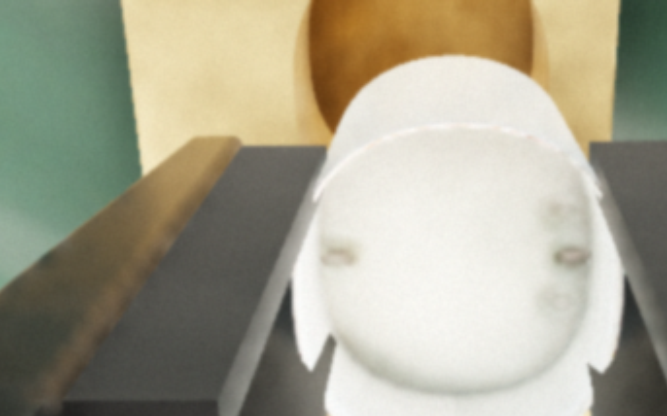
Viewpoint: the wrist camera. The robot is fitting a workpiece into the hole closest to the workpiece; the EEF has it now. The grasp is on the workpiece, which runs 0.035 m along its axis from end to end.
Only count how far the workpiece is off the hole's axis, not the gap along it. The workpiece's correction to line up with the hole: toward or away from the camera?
Toward
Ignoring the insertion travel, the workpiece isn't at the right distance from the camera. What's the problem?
It's too far from the camera.
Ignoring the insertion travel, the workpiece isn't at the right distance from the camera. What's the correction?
Bring it closer to the camera.
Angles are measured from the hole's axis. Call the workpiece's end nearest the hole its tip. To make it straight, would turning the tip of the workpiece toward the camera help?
Yes
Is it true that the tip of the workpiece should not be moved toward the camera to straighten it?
No
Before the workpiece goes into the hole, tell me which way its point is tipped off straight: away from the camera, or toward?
Away
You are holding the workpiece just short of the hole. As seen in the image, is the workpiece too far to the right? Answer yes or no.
Yes
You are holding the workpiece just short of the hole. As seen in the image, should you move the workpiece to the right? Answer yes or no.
No
